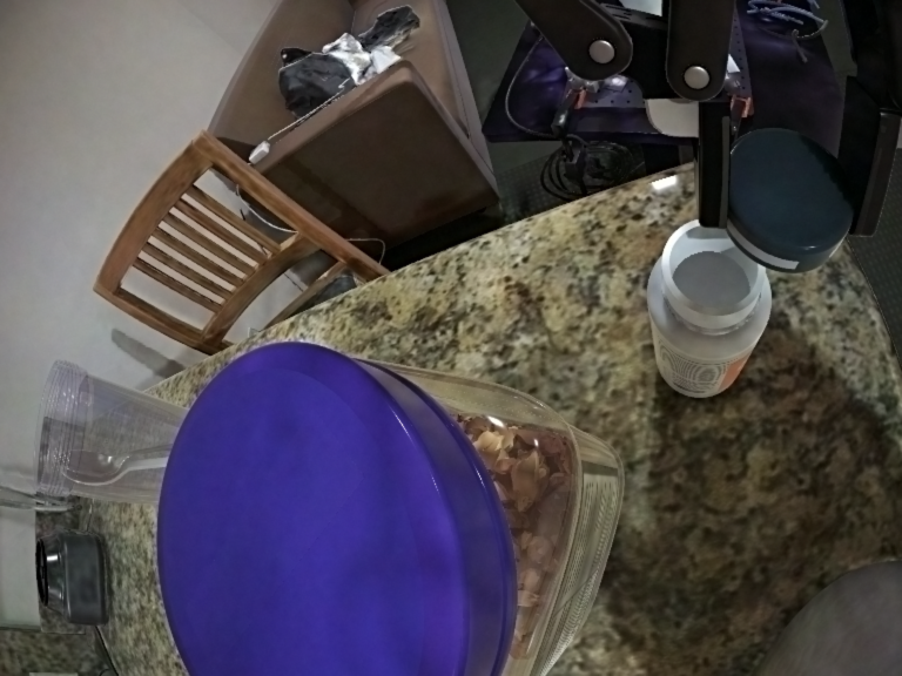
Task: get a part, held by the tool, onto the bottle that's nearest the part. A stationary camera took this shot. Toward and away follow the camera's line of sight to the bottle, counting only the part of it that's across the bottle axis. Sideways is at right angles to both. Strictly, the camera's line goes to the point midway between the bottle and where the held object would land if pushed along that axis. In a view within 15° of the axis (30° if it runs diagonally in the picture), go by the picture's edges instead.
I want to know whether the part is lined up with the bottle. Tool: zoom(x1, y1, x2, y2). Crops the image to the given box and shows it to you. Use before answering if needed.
zoom(582, 70, 902, 390)
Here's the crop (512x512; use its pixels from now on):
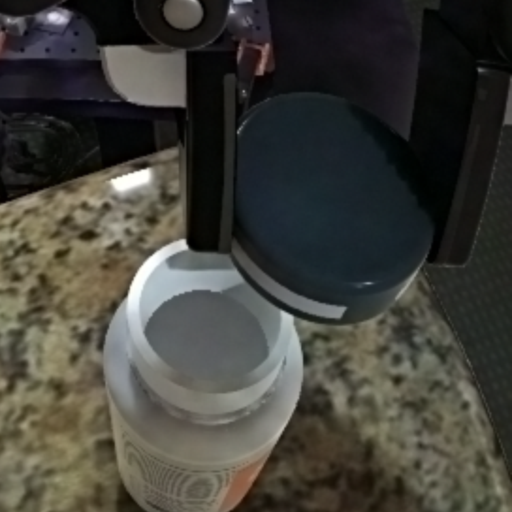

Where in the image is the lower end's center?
x=317, y=224

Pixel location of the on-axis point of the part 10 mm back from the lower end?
x=328, y=192

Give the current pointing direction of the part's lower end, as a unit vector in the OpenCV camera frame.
[0.47, 0.25, 0.85]

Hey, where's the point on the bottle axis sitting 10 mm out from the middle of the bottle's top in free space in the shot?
x=213, y=286

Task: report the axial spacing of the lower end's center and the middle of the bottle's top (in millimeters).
25 mm

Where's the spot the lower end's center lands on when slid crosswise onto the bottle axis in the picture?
x=217, y=242

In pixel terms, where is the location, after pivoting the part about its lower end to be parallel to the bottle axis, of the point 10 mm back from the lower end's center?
x=326, y=189

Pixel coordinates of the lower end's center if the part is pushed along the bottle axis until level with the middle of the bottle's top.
x=297, y=294

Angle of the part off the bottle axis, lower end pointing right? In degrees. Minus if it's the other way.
-2

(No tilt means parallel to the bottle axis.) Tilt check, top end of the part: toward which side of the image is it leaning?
Right

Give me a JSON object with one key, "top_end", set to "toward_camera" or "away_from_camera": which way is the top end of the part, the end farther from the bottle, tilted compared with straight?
{"top_end": "toward_camera"}

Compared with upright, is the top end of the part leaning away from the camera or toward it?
toward

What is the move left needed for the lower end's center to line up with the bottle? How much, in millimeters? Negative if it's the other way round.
+18

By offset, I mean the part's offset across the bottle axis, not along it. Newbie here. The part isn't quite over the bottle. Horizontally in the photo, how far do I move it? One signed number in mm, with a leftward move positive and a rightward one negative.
+18 mm
